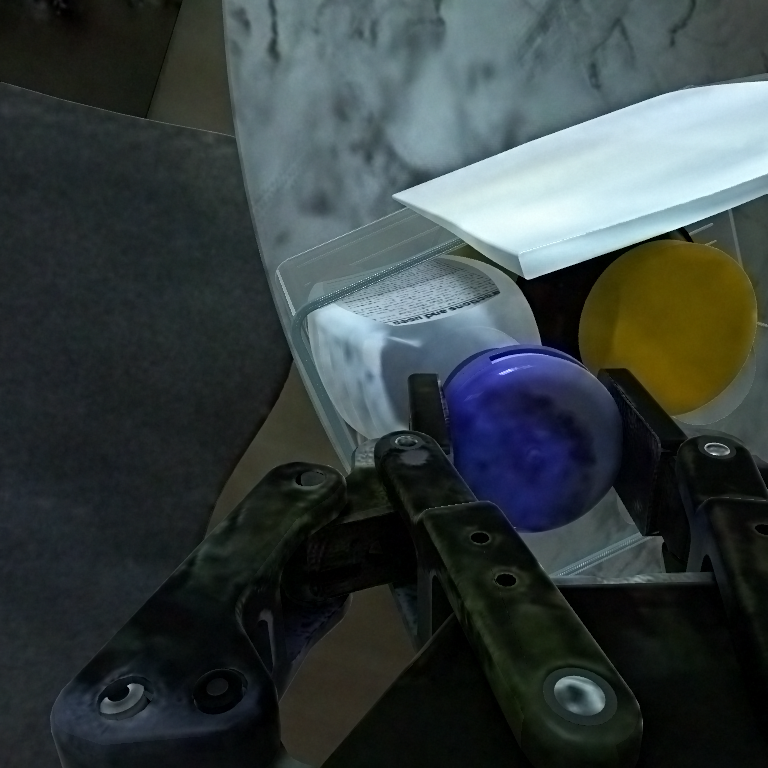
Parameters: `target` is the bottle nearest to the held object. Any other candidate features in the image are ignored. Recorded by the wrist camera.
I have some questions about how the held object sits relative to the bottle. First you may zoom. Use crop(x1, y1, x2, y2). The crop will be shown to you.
crop(390, 290, 710, 610)
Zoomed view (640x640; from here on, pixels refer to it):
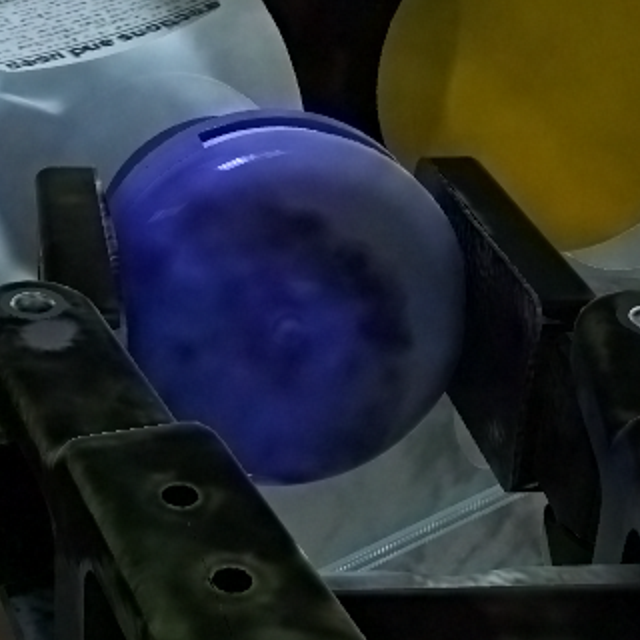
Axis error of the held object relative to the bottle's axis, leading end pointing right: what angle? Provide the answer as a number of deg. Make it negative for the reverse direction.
+12
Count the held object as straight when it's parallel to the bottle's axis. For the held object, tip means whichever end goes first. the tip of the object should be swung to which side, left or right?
left
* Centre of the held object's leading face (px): (261, 277)
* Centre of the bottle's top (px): (208, 233)
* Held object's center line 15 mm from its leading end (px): (288, 328)
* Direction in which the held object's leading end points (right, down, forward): [0.00, -0.29, 0.96]
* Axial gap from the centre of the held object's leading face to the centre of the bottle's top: 1.66 cm
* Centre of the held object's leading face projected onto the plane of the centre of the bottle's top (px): (209, 231)
